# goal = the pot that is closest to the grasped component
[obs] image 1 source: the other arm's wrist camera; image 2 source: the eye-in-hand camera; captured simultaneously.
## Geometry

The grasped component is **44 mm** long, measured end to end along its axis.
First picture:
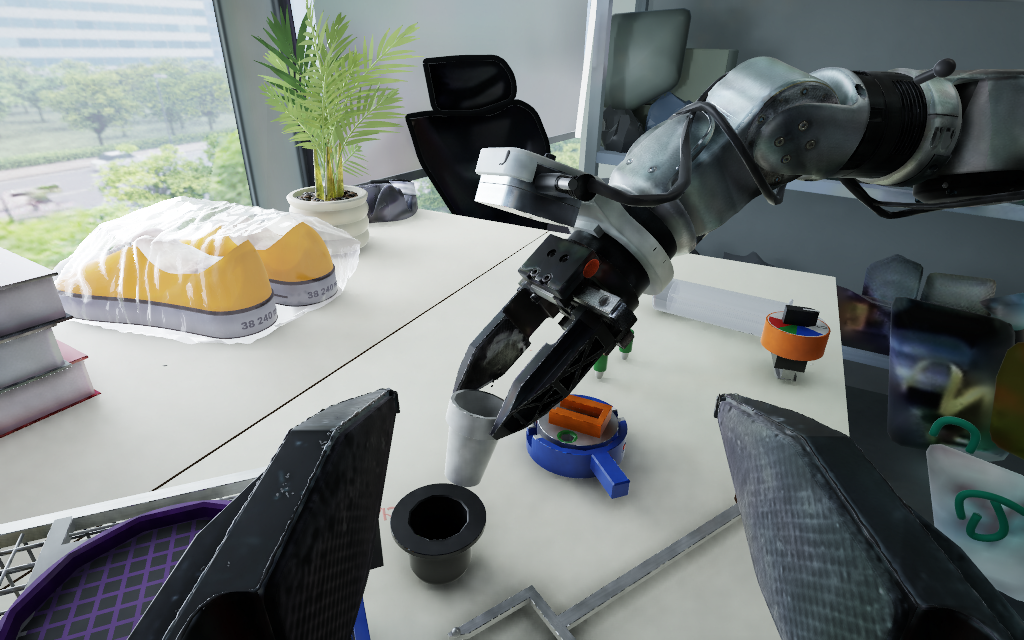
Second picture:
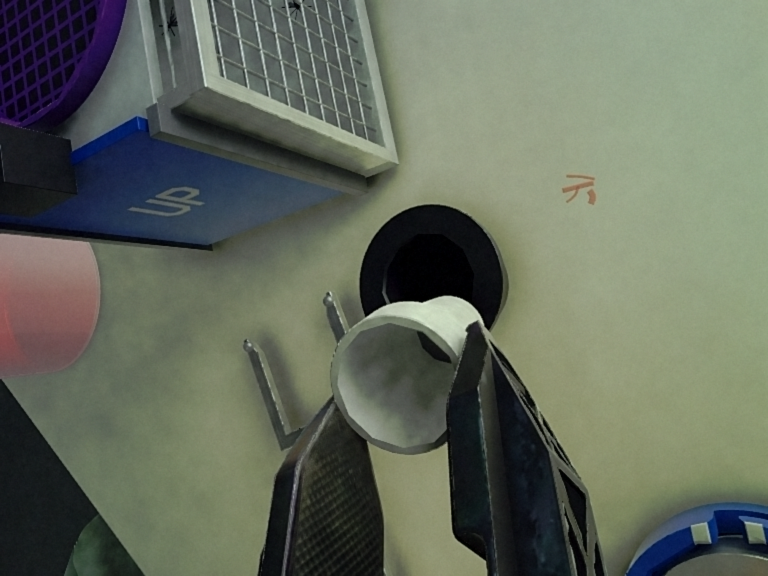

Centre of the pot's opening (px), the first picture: (438, 516)
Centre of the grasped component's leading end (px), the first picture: (462, 476)
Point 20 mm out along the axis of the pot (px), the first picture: (437, 487)
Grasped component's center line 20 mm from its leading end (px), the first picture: (471, 443)
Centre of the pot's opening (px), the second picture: (426, 283)
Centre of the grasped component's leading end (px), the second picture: (450, 330)
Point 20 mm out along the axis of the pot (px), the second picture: (395, 281)
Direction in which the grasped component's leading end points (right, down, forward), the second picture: [0.36, -0.22, 0.90]
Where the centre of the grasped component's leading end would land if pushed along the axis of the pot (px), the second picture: (467, 328)
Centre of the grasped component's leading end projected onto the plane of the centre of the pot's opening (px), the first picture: (463, 494)
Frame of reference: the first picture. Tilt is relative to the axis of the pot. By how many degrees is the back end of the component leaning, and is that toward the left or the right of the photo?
14°, toward the right.
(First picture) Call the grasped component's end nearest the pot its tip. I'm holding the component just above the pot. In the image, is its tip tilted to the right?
No
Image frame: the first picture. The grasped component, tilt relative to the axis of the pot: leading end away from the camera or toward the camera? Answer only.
Toward
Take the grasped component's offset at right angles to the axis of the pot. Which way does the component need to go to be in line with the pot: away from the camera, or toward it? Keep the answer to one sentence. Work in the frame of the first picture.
It needs to go toward the camera.
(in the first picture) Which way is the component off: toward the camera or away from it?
Away from the camera, 14.3 mm.
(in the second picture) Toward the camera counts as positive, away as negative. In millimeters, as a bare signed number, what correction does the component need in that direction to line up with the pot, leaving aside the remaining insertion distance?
-13.9
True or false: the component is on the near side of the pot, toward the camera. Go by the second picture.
True
